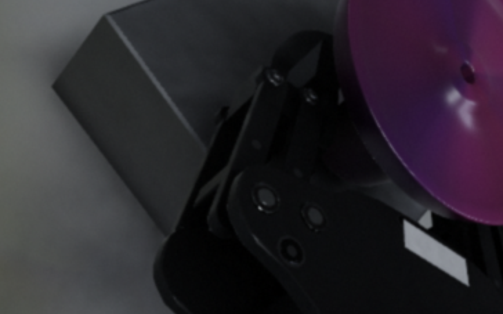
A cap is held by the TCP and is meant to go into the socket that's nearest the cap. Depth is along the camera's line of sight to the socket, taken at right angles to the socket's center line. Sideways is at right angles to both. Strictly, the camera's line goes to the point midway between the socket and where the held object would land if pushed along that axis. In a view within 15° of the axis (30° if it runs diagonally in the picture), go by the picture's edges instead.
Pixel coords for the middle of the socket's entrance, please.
(330, 92)
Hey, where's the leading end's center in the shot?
(356, 130)
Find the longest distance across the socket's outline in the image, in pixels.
137
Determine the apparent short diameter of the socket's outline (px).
99
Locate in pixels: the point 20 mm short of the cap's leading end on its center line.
(400, 108)
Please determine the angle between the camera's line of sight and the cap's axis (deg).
45
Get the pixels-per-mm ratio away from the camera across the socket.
2.1
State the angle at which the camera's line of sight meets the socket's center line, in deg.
43
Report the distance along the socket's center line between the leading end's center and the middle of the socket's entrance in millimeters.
16.0 mm
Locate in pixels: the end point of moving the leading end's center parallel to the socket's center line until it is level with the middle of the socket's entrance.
(326, 145)
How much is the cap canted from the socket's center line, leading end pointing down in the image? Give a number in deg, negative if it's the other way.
-1
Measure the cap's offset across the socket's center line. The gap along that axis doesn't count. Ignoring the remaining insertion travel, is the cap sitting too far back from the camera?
No.
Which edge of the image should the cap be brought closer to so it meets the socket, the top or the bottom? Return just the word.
top
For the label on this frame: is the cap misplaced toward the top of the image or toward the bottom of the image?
Bottom
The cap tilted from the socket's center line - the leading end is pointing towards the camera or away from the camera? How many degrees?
1° towards
